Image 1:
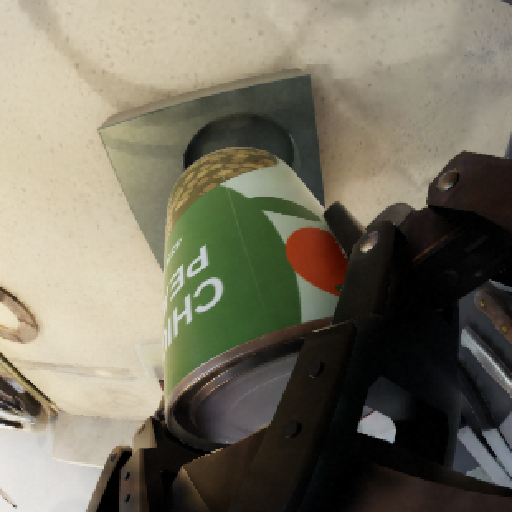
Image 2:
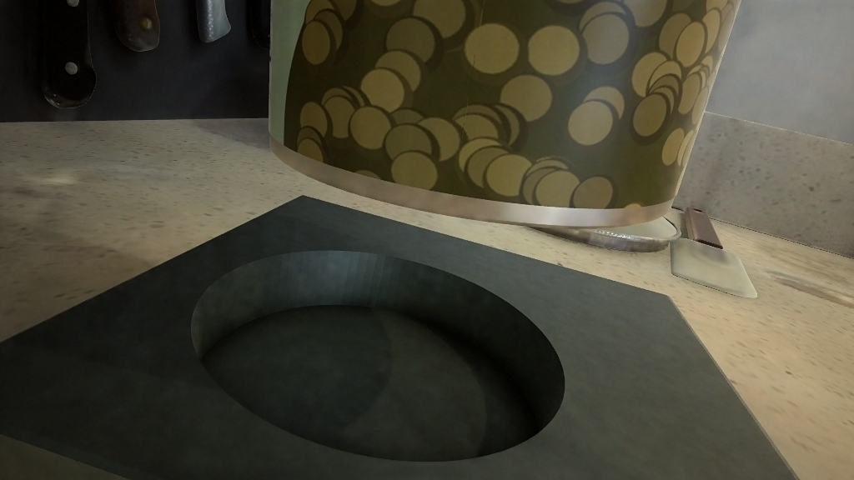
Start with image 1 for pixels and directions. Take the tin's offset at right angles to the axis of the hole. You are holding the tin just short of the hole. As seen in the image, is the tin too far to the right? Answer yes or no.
No

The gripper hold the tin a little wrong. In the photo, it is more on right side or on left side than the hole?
Left side

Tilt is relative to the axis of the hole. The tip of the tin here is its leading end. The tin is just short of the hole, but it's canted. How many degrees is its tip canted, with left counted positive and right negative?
+4.4°

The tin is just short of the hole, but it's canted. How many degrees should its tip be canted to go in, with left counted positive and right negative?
-4.4°

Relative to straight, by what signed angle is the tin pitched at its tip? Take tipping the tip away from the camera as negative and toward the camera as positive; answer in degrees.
-3.0°

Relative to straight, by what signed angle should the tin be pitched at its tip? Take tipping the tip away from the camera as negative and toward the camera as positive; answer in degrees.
+3.0°

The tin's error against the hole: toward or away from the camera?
Away

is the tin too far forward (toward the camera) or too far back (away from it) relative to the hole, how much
too far back, 6 mm
